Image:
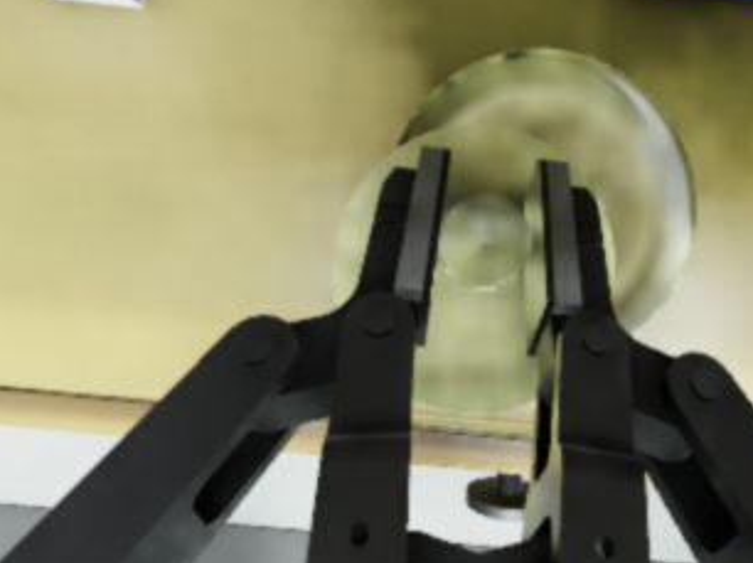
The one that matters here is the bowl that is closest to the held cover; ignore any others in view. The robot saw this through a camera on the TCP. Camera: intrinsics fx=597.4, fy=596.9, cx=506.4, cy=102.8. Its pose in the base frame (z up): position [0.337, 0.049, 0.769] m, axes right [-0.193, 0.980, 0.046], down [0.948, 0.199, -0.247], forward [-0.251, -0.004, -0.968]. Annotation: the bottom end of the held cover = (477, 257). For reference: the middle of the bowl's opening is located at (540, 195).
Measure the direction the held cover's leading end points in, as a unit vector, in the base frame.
[0.14, -0.03, -0.99]
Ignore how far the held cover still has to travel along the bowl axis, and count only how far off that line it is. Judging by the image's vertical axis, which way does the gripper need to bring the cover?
Up
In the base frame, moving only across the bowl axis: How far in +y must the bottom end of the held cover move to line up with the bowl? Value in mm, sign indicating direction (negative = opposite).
14.3
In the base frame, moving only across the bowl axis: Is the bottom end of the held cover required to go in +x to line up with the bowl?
No
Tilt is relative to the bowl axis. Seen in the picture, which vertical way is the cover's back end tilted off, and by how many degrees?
Up, 7°
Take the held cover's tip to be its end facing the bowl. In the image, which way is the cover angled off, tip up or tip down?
Tip down
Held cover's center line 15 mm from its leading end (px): (481, 249)
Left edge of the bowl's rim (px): (394, 194)
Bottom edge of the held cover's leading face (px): (476, 414)
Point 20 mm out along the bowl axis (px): (548, 187)
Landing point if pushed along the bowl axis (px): (477, 257)
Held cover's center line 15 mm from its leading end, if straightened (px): (477, 257)
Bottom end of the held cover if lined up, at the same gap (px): (544, 191)
